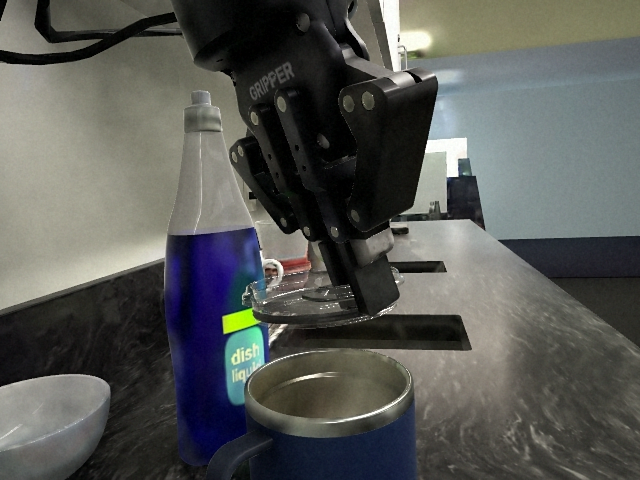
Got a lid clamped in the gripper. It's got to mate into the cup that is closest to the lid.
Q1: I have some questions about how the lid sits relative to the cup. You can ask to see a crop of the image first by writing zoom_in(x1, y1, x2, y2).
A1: zoom_in(160, 200, 440, 480)
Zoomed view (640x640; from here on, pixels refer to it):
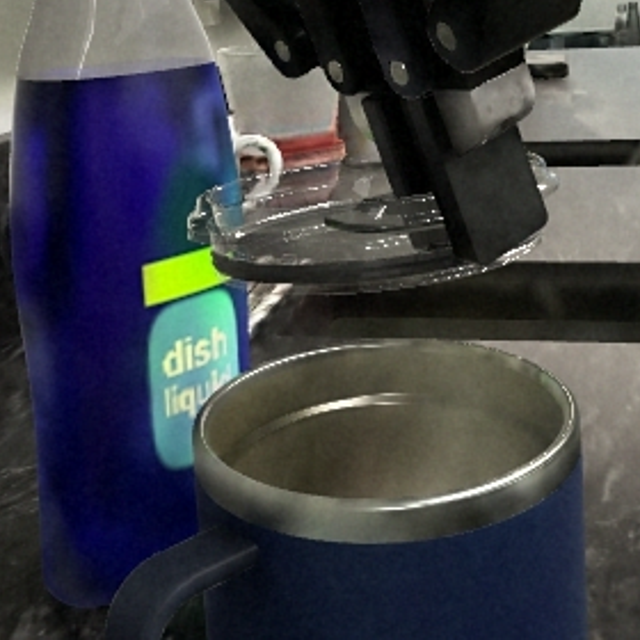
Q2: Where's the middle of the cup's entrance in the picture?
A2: (384, 405)
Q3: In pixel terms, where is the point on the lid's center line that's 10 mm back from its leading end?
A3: (374, 211)
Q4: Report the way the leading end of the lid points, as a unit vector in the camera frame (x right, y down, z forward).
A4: [0.11, 0.99, 0.05]
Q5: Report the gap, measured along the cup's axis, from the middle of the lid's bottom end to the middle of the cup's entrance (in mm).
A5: 32.1
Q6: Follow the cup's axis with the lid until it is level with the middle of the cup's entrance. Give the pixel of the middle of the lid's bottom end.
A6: (386, 376)
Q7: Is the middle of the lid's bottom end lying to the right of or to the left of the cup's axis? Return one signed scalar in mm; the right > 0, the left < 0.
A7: 0.7
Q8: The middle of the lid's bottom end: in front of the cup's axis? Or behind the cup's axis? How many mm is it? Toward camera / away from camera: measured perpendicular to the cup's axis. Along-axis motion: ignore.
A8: 17.4 mm behind
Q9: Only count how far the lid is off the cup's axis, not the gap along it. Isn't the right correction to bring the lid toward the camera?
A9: Yes
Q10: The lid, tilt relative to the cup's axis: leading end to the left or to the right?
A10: right
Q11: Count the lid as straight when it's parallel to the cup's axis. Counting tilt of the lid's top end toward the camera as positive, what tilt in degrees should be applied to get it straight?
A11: 4°
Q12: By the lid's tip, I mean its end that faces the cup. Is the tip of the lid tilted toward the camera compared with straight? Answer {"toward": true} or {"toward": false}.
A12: {"toward": true}
